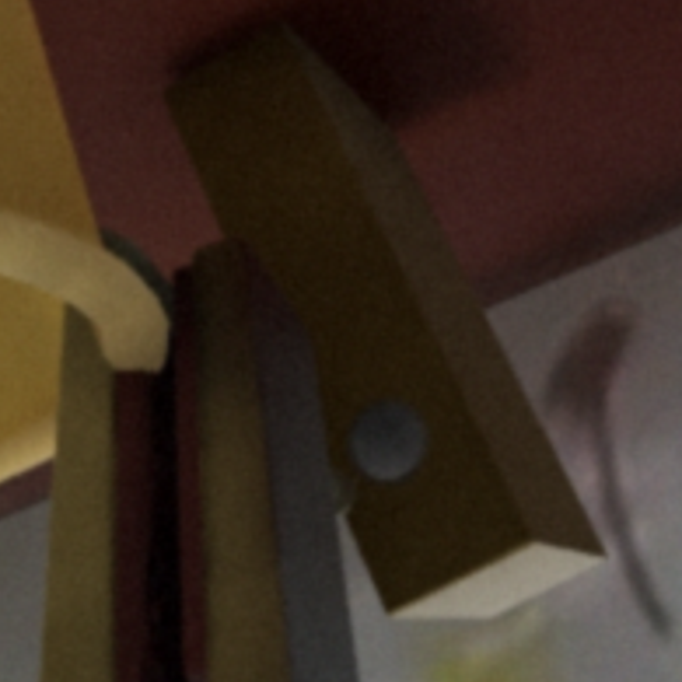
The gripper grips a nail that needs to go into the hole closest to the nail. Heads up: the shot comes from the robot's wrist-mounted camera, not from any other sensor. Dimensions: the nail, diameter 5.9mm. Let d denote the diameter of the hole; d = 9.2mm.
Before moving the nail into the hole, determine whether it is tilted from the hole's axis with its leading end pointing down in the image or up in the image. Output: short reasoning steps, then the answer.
Leading end at [333, 494]
50 mm back along its center line: [148, 283]
If it were straight, that would be at [132, 449]
The difference has a component of 164.9 px up in the image
At about 11.34 px/mm, that's 164.9 / 11.34 = 14.5 mm
Its rear end leans asin(14.5 / 50) = 17° that way, so its leading end points down in the image
Final answer: Down

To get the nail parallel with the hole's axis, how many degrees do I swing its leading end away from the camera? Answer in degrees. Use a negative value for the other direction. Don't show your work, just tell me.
6

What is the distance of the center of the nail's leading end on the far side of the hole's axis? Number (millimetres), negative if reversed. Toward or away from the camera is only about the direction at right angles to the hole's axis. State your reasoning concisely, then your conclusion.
Leading end at [333, 494], hole at [387, 442]
Gap along the axis ≈ 12.6 mm
Pushed straight in, it lands at [367, 502]
Its miss has a component of 3.1 px farther from the camera
Scale that way ≈ 7.44 px/mm
Offset = 3.1 / 7.44 = 0.4 mm
Final answer: 0.4

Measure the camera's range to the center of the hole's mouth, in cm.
18.1 cm

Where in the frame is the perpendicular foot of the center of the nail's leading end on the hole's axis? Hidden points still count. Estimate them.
[354, 430]
